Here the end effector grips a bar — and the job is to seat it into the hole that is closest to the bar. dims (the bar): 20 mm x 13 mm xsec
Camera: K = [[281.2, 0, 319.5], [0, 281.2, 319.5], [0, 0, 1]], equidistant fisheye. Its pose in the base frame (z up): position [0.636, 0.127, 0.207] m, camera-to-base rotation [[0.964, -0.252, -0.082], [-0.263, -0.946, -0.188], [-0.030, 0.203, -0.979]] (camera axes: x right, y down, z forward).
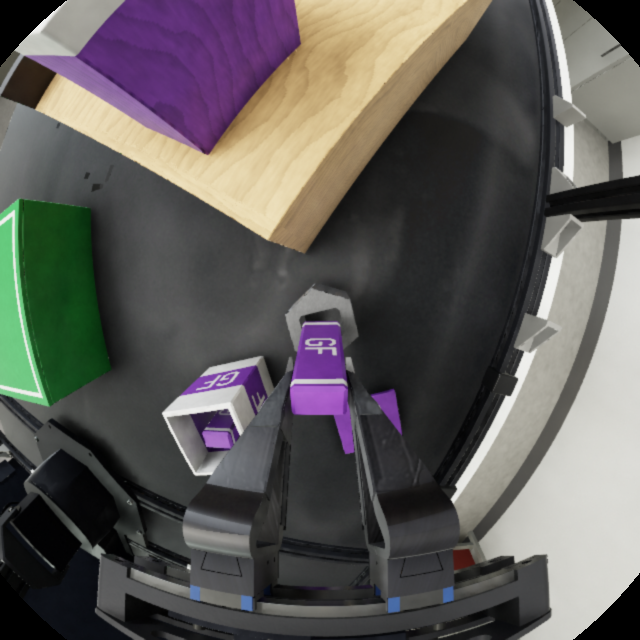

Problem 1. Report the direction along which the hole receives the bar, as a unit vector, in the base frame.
[0.00, 0.00, -1.00]
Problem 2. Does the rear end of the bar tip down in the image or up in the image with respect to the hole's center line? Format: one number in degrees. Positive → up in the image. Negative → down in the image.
-9
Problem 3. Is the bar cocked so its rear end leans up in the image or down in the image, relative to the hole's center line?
Down
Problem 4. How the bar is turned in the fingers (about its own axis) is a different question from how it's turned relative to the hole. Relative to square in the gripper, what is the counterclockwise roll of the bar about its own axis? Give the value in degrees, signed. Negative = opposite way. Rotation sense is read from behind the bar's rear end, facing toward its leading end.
-1
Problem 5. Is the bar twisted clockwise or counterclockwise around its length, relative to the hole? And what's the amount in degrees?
Clockwise, 13°
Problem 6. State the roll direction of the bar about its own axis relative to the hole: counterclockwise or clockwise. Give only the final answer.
Clockwise
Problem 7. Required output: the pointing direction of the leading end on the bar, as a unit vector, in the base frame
[0.03, 0.16, -0.99]
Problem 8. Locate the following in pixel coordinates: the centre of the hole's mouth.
(321, 325)
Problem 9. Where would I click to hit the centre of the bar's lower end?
(321, 331)
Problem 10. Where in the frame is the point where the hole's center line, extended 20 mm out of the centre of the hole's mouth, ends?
(321, 334)
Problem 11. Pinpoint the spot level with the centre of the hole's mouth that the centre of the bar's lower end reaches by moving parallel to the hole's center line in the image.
(322, 326)
